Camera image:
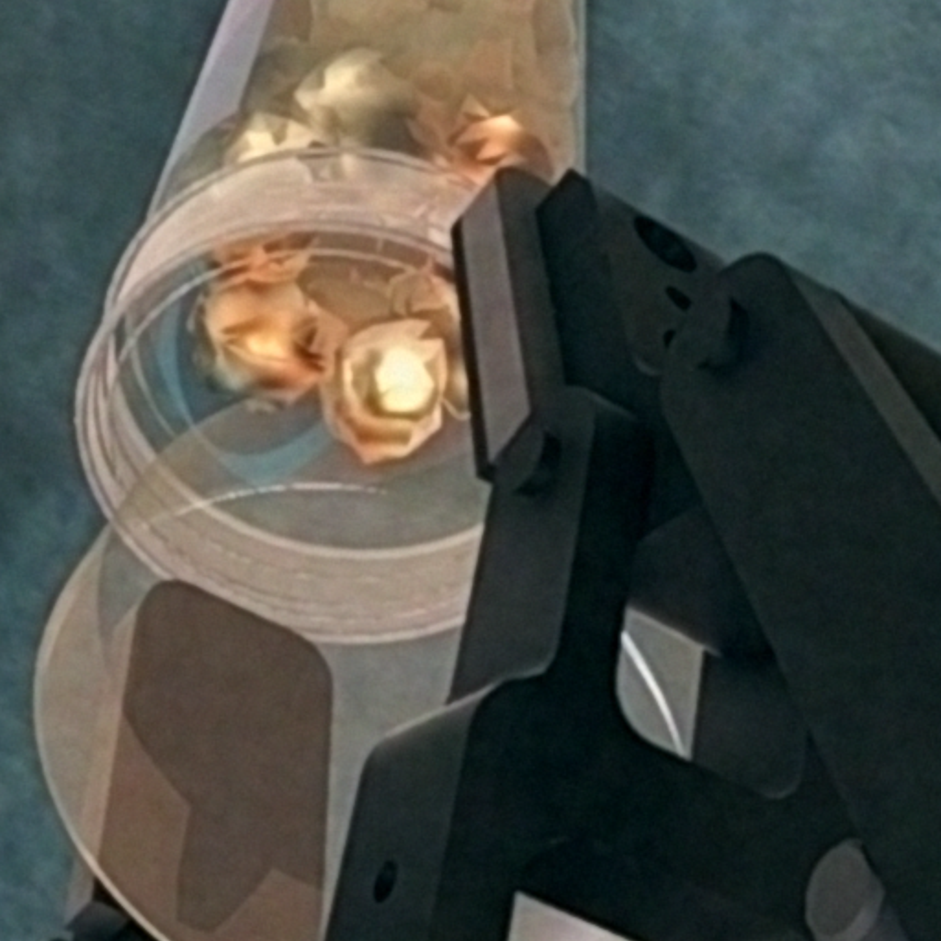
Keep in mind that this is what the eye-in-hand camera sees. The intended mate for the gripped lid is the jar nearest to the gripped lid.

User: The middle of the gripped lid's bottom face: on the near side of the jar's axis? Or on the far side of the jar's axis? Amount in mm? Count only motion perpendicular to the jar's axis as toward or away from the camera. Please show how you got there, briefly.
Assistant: Leading end at (401, 665), jar at (332, 447)
Gap along the axis ≈ 40.7 mm
Pushed straight on, it lands at (434, 385)
Its miss has a component of 77.2 px to the near side
Scale that way ≈ 7.8 px/mm
Offset = 77.2 / 7.8 = 9.9 mm
Answer: 9.9 mm to the near side

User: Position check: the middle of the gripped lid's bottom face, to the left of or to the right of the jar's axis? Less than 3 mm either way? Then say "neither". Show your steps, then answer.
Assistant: Leading end at (401, 665), jar at (332, 447)
Gap along the axis ≈ 40.7 mm
Pushed straight on, it lands at (434, 385)
Its miss has a component of 91.3 px right
Scale that way ≈ 9.66 px/mm
Offset = 91.3 / 9.66 = 9.5 mm
Answer: right

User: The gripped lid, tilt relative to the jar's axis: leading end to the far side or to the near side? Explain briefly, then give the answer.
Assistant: If it were straight, the gripped lid would be seen about 44° from end-on
It's seen about 39° from end-on
Its tail end leans 44 - 39 = 5° to the near side, so its leading end points to the far side
Answer: far side
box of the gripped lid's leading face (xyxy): [98, 381, 728, 918]
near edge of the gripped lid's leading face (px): (451, 392)
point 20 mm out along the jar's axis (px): (308, 574)
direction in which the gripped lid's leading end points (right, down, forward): [0.23, -0.39, 0.89]
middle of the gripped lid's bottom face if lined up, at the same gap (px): (279, 732)
